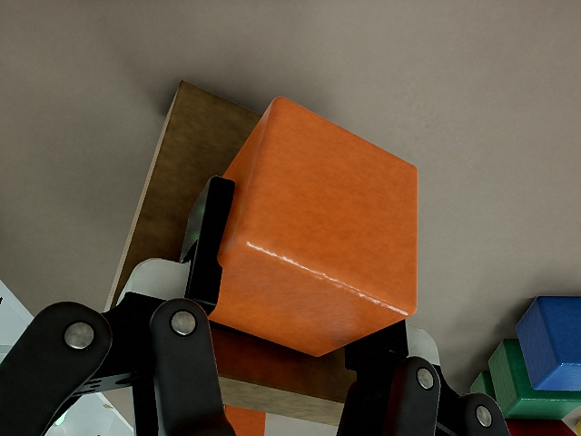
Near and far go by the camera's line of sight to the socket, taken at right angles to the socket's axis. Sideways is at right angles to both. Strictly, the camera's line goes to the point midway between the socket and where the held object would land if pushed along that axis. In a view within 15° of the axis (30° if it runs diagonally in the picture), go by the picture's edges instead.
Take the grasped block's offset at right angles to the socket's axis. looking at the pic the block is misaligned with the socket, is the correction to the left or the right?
to the right
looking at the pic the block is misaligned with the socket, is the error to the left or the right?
to the left
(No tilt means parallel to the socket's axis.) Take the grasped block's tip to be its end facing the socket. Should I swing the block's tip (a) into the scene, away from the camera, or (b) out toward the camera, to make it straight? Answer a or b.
b
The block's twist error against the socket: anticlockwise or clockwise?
The twist error is clockwise.
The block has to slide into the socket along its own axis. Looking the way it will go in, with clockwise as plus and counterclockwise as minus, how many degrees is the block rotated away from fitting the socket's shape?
+4.8°
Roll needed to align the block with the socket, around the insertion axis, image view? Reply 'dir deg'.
ccw 4.8
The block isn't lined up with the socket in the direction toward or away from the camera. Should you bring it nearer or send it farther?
Farther
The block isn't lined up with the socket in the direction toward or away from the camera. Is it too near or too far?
Too near
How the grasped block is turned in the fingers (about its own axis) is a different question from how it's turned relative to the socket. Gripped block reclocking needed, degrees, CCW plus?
+6.0°
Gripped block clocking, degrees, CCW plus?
-6.0°
